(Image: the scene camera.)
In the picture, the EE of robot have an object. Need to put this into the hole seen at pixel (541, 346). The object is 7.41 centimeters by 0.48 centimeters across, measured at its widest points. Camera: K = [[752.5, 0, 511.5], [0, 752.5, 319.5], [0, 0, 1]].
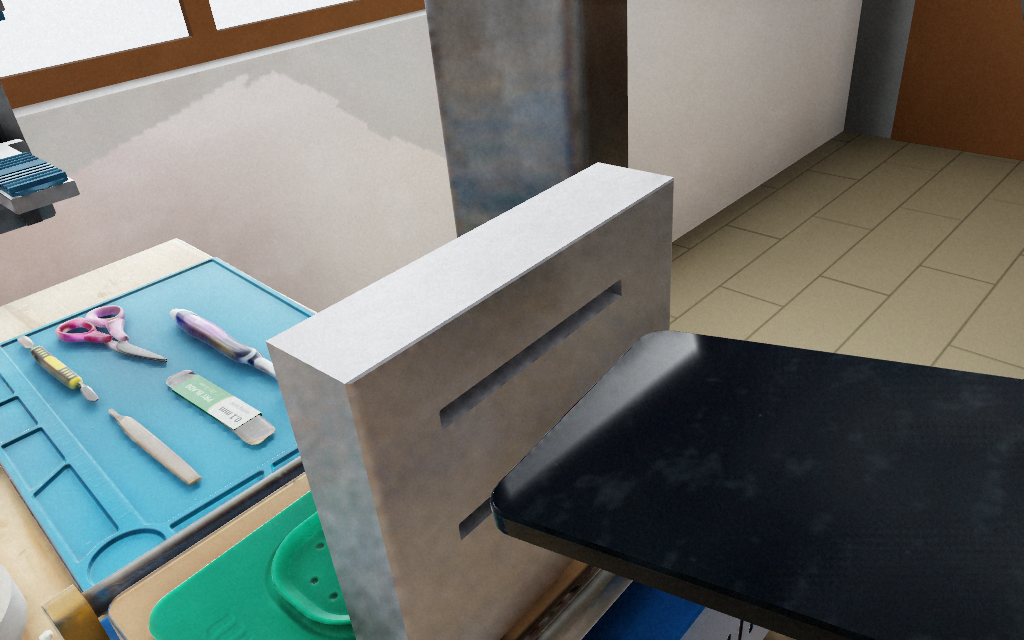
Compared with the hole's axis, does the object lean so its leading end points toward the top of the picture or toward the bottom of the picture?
down
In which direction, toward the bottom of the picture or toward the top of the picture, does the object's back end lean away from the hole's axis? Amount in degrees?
10° up
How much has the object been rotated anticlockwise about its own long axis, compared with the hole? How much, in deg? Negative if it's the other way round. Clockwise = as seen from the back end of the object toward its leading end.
-1
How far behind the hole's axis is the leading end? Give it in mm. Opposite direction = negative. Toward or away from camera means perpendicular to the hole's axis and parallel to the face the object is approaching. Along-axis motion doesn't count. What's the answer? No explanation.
-17
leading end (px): (576, 411)
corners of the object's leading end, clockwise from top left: (644, 331), (646, 347), (487, 515), (482, 496)
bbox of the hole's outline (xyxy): [438, 278, 621, 430]
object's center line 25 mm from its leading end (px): (680, 434)
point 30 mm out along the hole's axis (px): (638, 384)
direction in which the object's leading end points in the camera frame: [-0.80, -0.12, 0.59]
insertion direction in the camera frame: [-0.76, -0.28, 0.59]
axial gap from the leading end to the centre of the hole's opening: 27 mm
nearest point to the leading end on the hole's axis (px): (626, 379)
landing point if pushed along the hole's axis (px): (489, 372)
